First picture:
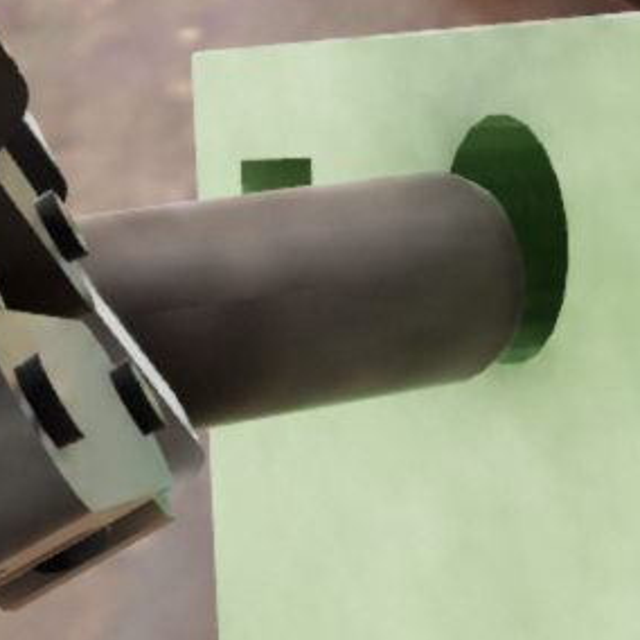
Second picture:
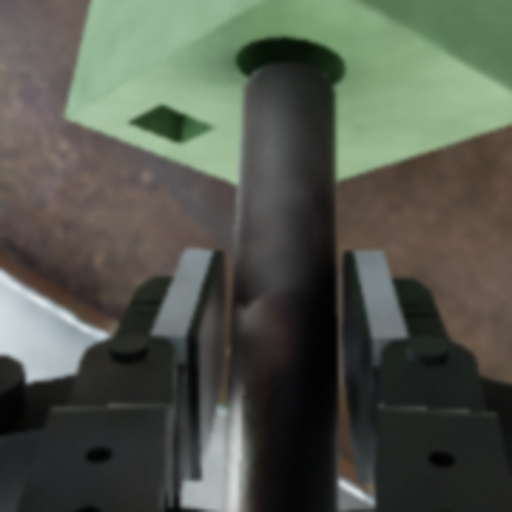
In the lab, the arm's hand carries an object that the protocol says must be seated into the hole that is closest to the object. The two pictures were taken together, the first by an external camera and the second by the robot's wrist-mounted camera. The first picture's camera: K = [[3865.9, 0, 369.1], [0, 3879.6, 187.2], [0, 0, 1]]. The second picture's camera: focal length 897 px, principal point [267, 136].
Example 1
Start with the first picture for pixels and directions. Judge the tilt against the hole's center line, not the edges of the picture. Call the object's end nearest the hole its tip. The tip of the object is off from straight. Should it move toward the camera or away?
toward
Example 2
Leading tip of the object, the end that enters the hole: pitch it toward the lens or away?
Toward the lens
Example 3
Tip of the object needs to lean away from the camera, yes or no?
No
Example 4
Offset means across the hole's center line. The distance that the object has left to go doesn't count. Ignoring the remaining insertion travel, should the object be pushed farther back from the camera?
No.
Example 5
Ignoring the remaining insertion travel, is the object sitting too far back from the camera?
Yes.
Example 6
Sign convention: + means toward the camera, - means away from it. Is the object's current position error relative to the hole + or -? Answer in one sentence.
The error is -.
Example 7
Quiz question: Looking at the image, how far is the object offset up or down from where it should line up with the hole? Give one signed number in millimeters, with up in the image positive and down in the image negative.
-2 mm
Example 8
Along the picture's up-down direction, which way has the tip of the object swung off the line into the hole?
Upward
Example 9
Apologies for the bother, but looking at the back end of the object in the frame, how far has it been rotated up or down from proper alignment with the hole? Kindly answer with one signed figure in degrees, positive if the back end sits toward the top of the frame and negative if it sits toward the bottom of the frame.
-4°
